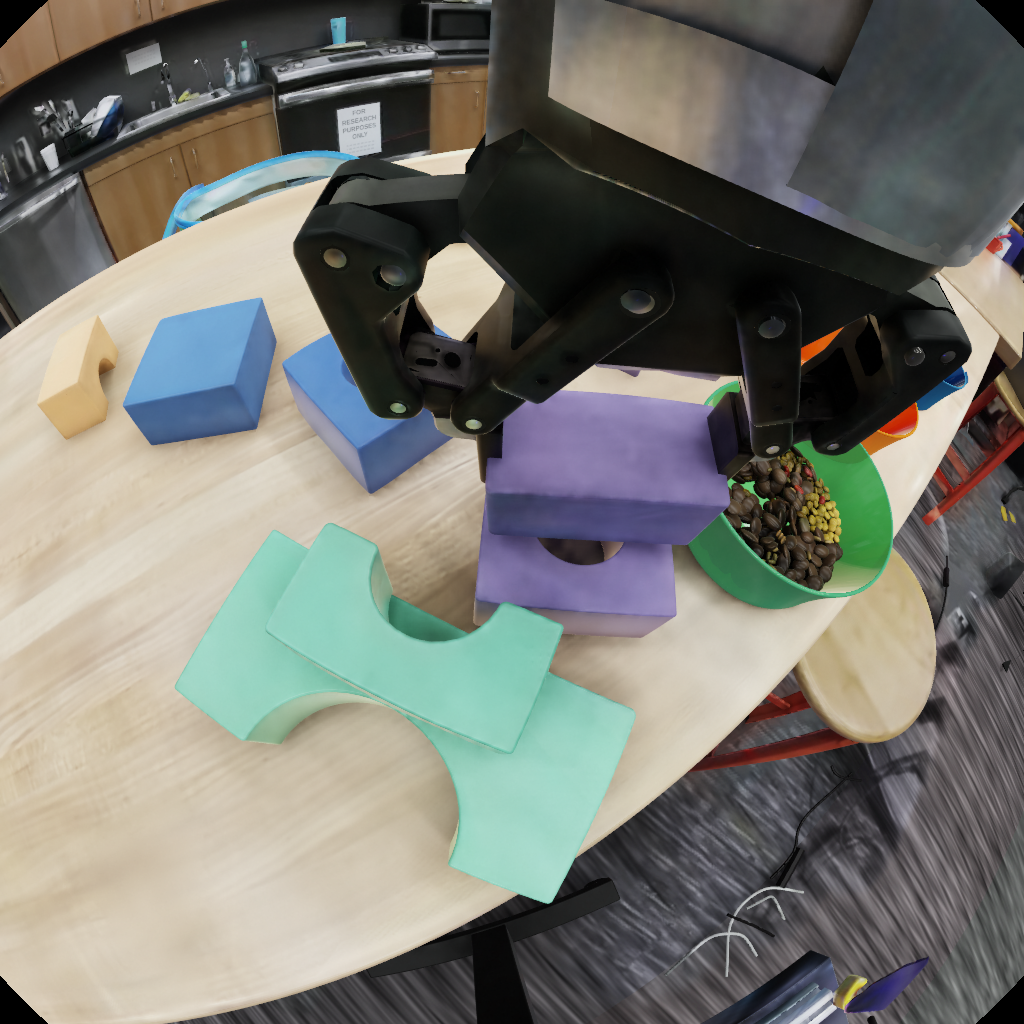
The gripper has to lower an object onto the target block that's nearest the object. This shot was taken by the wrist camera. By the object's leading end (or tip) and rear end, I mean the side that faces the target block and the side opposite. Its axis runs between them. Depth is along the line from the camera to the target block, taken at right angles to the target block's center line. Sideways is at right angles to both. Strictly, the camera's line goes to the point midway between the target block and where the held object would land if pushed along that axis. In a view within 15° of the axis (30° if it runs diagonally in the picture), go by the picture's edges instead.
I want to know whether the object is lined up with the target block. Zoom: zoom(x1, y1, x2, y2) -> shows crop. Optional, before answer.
zoom(480, 330, 820, 670)
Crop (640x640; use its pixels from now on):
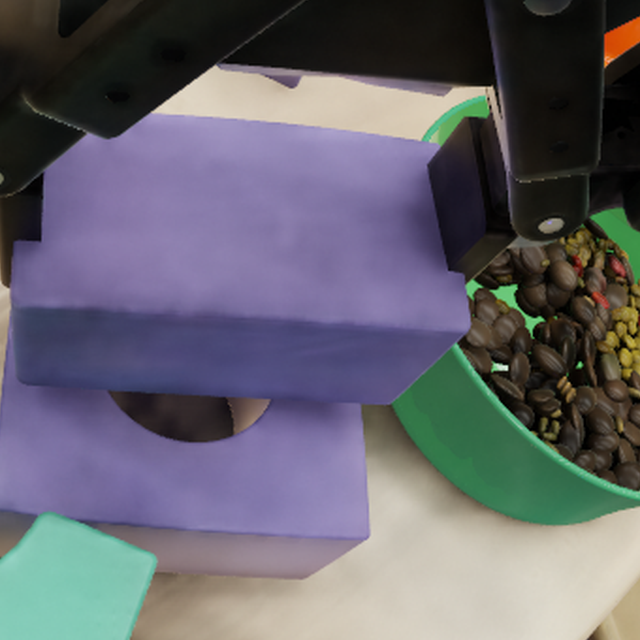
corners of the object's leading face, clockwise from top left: (27, 212), (377, 239), (395, 407), (14, 387)
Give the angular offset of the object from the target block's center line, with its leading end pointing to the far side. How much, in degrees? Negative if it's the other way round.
6
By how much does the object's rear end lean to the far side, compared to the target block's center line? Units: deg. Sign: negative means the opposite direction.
-6
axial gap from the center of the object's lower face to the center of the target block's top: 10.0 mm
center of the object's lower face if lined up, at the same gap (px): (201, 330)
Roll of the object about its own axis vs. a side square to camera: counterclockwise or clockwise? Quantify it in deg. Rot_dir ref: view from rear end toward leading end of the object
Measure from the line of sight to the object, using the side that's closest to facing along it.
counterclockwise, 23 deg
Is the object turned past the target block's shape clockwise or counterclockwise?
counterclockwise
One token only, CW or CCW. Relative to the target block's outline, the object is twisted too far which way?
CCW
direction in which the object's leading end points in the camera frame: [-0.04, 0.39, 0.92]
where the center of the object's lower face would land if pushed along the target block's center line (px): (200, 331)
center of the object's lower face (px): (211, 307)
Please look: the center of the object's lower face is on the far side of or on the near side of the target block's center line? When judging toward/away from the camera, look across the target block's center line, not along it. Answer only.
far side
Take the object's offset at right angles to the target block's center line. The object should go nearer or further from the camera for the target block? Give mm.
Nearer, 6.0 mm.
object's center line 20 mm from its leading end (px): (231, 260)
